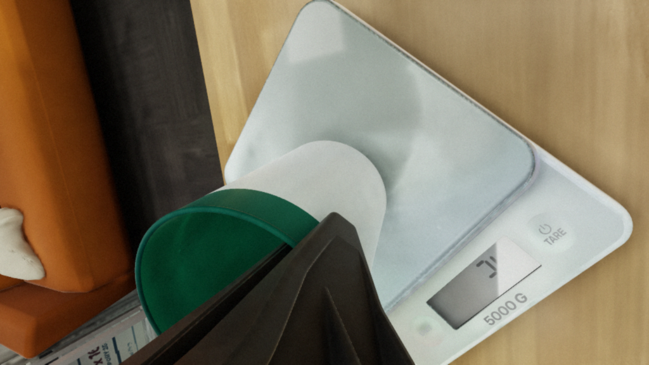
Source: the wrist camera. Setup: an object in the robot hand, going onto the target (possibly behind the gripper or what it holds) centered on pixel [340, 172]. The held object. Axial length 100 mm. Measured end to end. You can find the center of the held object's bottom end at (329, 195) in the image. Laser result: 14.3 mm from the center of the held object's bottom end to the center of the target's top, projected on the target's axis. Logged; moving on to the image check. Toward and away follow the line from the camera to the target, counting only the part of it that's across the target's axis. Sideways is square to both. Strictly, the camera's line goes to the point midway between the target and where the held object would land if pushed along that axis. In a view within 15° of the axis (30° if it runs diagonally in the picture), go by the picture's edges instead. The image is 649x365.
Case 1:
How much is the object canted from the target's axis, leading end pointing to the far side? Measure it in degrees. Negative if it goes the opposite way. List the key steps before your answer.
Leading end at (329, 195)
50 mm back along its center line: (296, 238)
If it were straight, that would be at (277, 223)
The difference has a component of 8.8 px to the near side
At about 1.72 px/mm, that's 8.8 / 1.72 = 5.1 mm
Its rear end leans asin(5.1 / 50) = 6° that way, so its leading end points to the far side
Answer: +6
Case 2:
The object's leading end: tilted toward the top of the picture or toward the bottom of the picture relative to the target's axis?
Up
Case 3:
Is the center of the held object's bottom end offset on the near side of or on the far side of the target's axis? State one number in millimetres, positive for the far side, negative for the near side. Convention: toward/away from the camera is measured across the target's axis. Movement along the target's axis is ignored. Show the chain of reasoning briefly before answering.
Leading end at (329, 195), target at (340, 172)
Gap along the axis ≈ 14.3 mm
Pushed straight on, it lands at (340, 189)
Its miss has a component of 7.6 px to the far side
Scale that way ≈ 1.43 px/mm
Offset = 7.6 / 1.43 = 5.3 mm
Answer: +5.3
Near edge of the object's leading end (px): (378, 171)
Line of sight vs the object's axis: 29°
